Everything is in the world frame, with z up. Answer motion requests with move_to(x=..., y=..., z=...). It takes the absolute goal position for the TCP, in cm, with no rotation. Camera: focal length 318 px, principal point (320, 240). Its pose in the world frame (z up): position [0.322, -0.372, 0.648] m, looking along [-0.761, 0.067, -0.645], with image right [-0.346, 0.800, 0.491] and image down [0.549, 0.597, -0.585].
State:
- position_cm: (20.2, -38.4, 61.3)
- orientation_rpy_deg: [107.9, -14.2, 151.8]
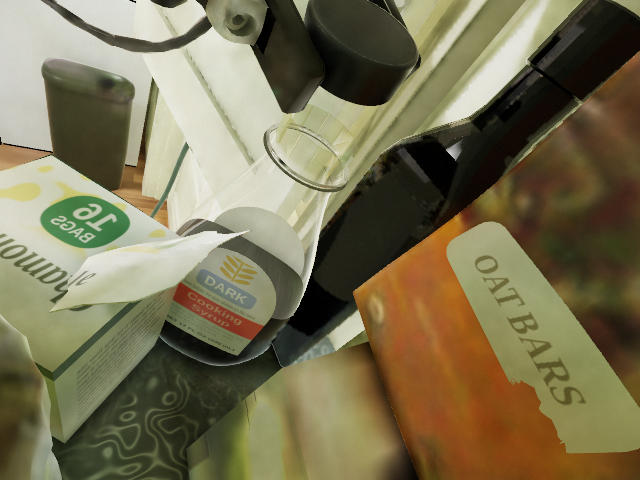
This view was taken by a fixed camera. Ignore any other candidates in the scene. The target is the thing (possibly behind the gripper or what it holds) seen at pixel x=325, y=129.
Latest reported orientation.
[107.9, -14.2, 151.8]
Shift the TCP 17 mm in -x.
move_to(x=18.5, y=-38.4, z=61.3)
